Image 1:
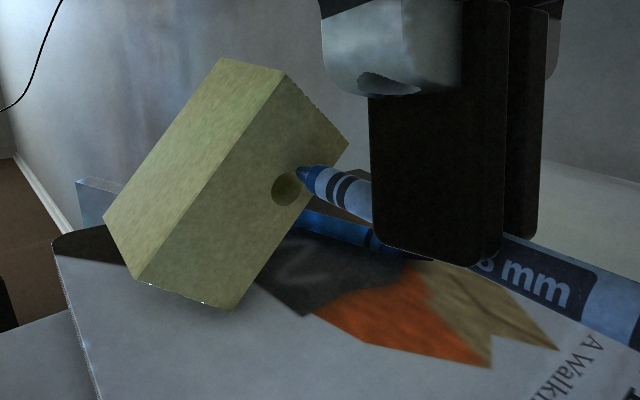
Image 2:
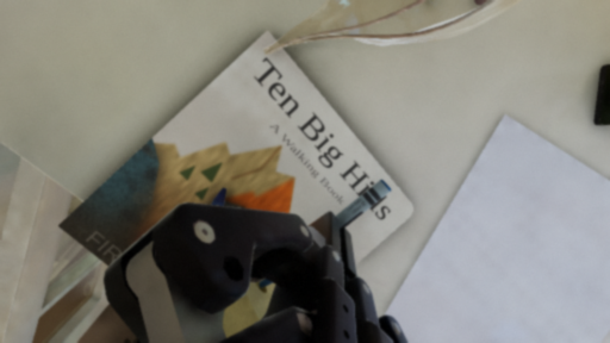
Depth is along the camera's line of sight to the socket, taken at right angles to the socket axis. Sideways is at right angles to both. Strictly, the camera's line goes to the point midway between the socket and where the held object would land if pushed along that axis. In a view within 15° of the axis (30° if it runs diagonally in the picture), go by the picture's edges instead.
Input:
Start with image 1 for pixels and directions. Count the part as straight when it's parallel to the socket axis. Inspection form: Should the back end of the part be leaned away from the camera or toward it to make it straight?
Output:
The back end should be leaned 2° away from the camera.

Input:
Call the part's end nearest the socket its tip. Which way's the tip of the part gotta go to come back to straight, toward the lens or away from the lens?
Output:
Toward

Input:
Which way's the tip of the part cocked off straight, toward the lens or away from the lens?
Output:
Away

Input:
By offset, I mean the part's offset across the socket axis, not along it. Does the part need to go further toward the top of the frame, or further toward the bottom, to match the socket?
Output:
Further toward the bottom

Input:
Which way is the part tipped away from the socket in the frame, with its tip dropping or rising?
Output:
dropping

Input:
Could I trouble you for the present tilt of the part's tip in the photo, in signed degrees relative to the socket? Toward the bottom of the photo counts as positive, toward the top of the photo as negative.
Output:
+3°
